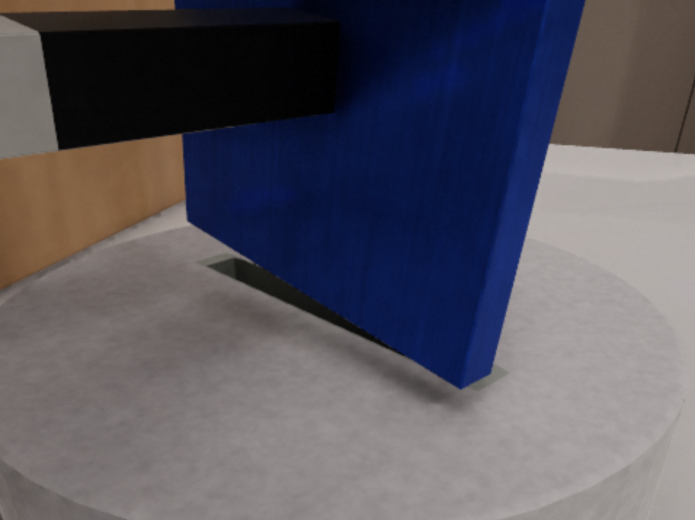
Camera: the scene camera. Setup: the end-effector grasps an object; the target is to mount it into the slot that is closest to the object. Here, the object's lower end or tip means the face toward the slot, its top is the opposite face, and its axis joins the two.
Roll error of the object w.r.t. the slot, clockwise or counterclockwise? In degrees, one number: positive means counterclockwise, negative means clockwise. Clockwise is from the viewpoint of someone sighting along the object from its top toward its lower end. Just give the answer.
-1
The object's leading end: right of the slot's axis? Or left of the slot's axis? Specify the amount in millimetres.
Left, 2.2 mm
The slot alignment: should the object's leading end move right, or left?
Right
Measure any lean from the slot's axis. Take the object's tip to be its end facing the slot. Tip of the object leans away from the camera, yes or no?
Yes
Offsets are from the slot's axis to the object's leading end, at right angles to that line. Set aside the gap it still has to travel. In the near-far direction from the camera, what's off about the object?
It's too near the camera.
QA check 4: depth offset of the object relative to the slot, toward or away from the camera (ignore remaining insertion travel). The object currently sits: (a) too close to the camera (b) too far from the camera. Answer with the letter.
a
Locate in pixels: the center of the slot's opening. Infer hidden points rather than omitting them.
(328, 308)
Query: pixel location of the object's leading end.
(316, 287)
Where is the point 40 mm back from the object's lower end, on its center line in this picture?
(332, 44)
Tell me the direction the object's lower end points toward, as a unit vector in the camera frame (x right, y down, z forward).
[-0.09, 0.79, 0.60]
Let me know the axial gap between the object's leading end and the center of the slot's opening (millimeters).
10.2 mm
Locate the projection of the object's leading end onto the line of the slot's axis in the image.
(327, 261)
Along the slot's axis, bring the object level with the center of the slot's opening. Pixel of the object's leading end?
(317, 337)
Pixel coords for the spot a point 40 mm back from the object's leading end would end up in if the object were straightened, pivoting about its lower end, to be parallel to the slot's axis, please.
(309, 40)
